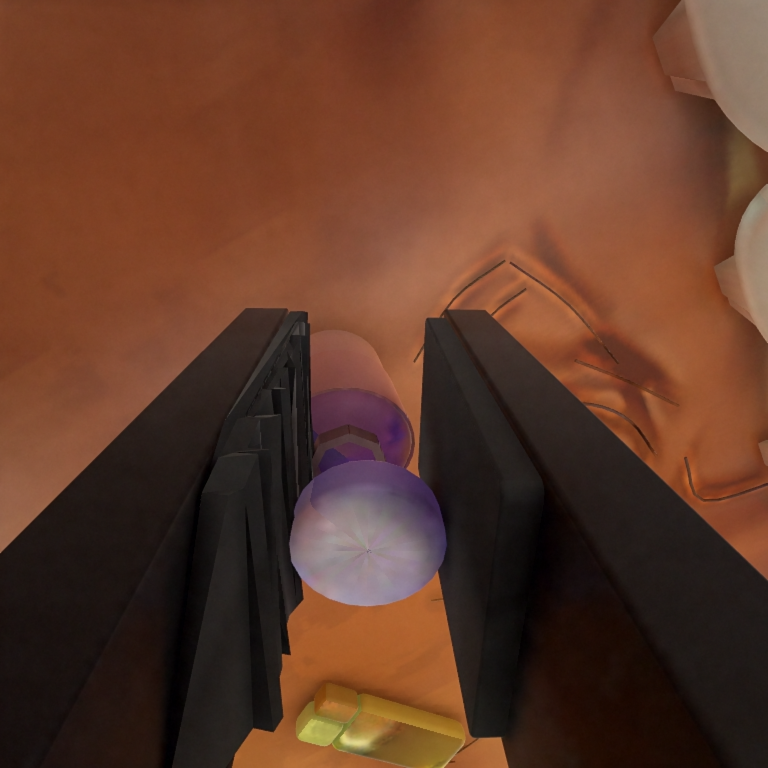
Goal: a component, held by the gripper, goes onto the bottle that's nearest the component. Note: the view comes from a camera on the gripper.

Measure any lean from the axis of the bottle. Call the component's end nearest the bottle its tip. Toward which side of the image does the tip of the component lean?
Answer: Right
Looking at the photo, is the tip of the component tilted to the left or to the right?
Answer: To the right.
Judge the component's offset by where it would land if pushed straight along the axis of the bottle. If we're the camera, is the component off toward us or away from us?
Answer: toward us
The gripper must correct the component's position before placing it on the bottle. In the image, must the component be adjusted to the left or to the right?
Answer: To the left
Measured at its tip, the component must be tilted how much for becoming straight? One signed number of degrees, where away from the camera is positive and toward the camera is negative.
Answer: -4°
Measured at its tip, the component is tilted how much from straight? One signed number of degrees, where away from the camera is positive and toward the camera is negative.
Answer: +4°
